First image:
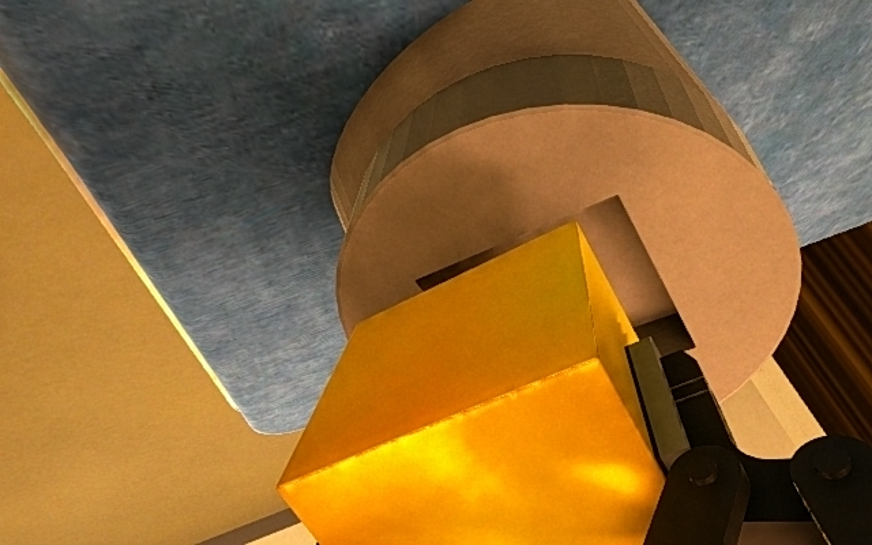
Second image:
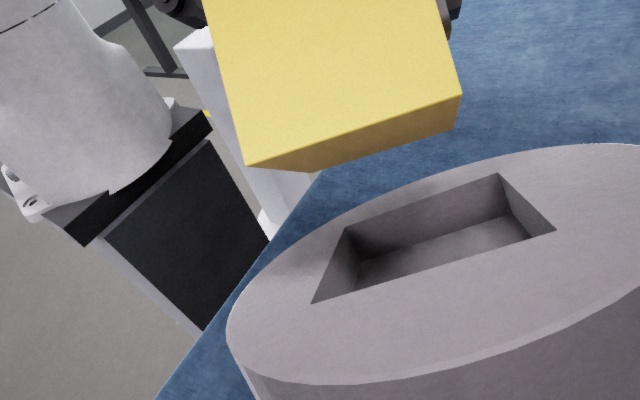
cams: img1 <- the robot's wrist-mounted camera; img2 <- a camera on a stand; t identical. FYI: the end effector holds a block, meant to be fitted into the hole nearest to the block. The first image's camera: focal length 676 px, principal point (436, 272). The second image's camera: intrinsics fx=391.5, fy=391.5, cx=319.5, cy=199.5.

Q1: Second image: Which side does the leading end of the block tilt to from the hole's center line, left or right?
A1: Left
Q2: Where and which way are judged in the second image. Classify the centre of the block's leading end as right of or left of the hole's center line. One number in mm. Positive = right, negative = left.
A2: -6.4
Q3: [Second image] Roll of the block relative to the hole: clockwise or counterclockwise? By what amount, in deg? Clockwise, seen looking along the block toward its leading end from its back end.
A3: 1° counterclockwise
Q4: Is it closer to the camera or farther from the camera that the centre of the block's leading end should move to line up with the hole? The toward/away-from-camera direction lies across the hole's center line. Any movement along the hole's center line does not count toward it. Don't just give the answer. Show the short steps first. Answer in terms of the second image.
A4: The second image: leading end at (365, 145), hole at (418, 228)
The first image: leading end at (518, 371), hole at (558, 314)
Let g be the gap along the axis, d the offset away from the second image's camera, and s the offset to the right in the second image
s ≈ -6.4 mm
In the second image it looks 36.6 mm out along the axis: 0.95 g + 0.32 d + 0.01 s = 36.6
In the first image it looks 15.5 mm out along the axis: 0.68 g - 0.64 d - 0.35 s = 15.5
Solving: g = 33.6 mm, d = 14.9 mm
Answer: Closer
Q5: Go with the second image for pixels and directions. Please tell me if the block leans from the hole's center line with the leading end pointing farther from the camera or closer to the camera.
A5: Closer
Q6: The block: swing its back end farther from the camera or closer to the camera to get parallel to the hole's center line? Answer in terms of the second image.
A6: Closer
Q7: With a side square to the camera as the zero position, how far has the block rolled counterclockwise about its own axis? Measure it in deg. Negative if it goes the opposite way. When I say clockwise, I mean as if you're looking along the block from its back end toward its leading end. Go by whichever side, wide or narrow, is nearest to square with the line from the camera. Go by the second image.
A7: -8
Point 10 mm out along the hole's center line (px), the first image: (560, 335)
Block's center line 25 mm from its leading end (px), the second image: (347, 83)
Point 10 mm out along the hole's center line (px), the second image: (408, 203)
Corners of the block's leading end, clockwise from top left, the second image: (244, 167), (463, 94), (453, 129), (310, 173)
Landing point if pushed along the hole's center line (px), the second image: (397, 222)
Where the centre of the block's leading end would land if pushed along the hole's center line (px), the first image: (516, 295)
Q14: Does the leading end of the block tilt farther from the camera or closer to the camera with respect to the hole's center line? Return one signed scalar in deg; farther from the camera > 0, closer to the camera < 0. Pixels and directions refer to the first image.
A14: 15
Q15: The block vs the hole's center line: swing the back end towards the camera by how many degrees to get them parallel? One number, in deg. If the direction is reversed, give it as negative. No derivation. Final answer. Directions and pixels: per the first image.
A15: -15
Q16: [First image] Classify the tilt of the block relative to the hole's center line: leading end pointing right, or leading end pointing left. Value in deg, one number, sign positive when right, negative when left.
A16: 1
